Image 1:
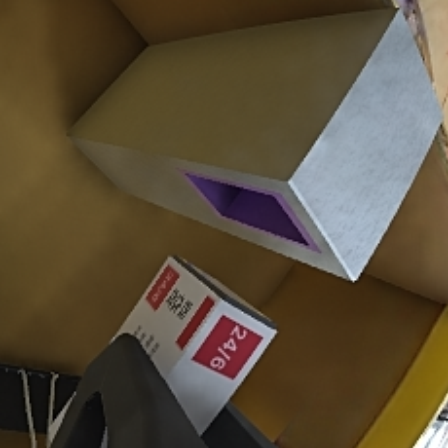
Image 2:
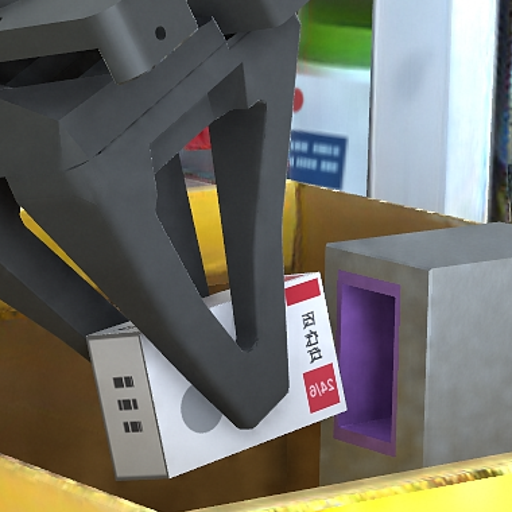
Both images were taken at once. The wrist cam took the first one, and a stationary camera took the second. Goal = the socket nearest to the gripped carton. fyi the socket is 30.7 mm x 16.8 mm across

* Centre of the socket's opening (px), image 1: (243, 207)
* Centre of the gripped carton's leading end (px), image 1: (221, 286)
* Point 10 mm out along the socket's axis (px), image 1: (217, 242)
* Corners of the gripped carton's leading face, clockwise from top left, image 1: (171, 251), (219, 281), (280, 327), (224, 293)
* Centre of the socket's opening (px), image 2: (366, 362)
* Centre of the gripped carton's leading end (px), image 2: (309, 342)
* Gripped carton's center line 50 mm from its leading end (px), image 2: (140, 402)
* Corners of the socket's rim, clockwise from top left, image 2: (342, 283), (395, 296), (391, 443), (338, 427)
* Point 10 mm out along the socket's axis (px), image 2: (329, 368)
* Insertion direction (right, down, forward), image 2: [0.76, -0.10, 0.64]
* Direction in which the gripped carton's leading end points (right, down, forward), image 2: [0.63, -0.21, 0.75]
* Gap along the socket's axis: 17.4 mm
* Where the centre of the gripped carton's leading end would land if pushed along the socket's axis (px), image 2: (375, 332)
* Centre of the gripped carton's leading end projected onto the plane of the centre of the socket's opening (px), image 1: (270, 220)

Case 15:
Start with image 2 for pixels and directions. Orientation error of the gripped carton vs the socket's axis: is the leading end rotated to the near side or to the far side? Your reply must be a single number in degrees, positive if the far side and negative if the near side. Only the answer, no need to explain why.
8.5

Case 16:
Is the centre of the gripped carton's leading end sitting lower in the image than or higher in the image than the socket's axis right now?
Higher

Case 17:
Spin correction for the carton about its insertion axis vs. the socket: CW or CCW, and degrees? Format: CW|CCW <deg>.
CW 12.1

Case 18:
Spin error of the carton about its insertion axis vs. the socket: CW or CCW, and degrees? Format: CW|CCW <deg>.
CCW 12.1

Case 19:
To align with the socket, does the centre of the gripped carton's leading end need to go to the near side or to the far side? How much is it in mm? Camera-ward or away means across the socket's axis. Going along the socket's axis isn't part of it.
Far side, 4.2 mm

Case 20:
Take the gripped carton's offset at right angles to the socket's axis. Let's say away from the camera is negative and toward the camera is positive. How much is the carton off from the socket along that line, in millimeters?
+4.2 mm

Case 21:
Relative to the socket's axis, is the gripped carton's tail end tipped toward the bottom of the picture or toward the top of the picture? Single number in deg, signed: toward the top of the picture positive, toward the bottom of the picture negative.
-7.4

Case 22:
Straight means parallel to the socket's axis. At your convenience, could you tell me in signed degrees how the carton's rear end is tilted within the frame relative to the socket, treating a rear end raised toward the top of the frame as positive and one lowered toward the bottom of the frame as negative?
-7.4°

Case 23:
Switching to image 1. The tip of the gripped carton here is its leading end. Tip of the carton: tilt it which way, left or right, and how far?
4.4° to the right

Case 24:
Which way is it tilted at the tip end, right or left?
left

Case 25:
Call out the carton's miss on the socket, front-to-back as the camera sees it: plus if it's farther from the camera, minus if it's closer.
-3.6 mm

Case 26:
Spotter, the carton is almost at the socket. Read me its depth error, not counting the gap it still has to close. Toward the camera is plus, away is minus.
+3.6 mm

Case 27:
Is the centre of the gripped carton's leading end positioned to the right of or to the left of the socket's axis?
Right

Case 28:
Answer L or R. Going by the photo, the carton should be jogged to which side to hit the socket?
L
